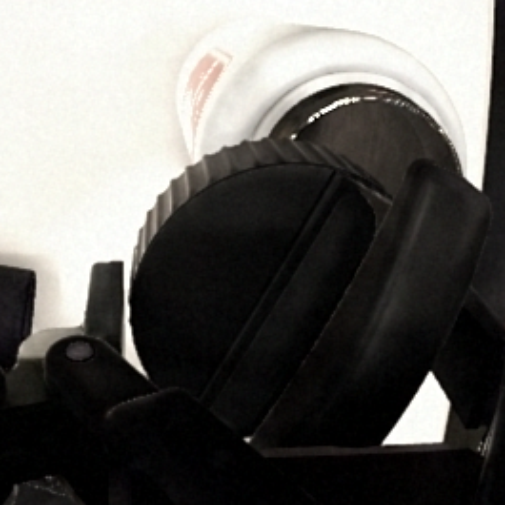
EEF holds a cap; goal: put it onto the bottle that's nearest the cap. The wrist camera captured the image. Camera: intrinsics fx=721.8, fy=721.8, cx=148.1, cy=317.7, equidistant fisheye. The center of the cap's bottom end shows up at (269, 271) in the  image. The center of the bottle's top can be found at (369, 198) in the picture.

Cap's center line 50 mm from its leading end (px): (313, 384)
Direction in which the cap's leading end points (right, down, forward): [-0.02, -0.48, 0.88]
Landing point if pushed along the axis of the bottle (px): (257, 241)
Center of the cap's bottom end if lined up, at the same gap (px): (395, 222)

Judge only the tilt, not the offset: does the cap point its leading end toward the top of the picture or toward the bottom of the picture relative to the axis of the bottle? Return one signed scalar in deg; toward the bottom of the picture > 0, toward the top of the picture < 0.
-4

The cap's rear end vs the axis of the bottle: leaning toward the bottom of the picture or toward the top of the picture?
Down

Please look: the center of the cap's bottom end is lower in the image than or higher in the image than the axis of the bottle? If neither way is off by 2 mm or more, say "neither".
Lower

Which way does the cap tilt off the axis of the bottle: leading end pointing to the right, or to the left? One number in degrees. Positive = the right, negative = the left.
-1

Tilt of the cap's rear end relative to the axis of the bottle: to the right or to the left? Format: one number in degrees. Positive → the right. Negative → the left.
1
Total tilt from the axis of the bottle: 4 deg
